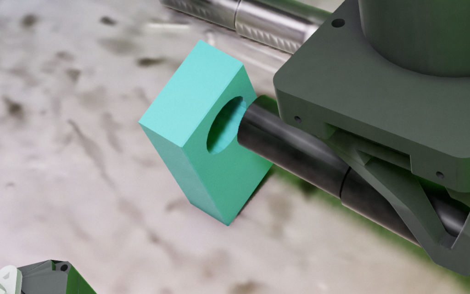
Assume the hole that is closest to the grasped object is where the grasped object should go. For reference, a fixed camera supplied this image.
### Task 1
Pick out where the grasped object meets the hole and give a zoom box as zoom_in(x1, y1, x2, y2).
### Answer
zoom_in(160, 44, 410, 294)
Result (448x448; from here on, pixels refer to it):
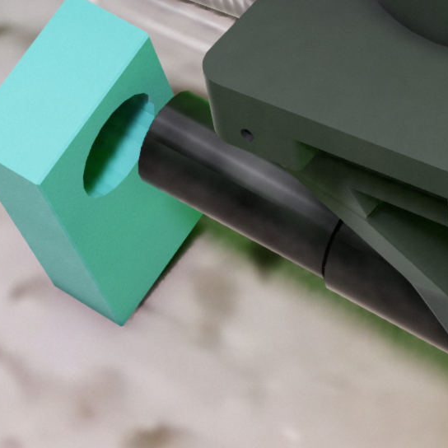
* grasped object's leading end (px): (164, 135)
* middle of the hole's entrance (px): (119, 145)
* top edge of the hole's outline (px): (148, 94)
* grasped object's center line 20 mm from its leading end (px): (245, 177)
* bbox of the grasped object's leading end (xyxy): [135, 89, 193, 180]
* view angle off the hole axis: 66 deg
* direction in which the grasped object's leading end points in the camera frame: [-0.81, -0.44, 0.39]
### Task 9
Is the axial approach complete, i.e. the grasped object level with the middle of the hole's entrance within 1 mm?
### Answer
no
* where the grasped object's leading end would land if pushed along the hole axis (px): (130, 115)
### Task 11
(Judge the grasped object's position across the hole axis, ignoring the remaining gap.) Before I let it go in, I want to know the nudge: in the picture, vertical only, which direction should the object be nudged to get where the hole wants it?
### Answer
Down
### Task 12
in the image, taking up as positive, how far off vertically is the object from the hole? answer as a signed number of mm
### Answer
+7 mm
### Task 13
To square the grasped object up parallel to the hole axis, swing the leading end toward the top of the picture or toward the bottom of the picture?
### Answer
up
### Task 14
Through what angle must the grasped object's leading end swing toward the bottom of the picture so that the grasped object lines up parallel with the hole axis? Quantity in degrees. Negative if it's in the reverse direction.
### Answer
-2
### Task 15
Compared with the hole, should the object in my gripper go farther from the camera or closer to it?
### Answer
It should go farther from the camera.
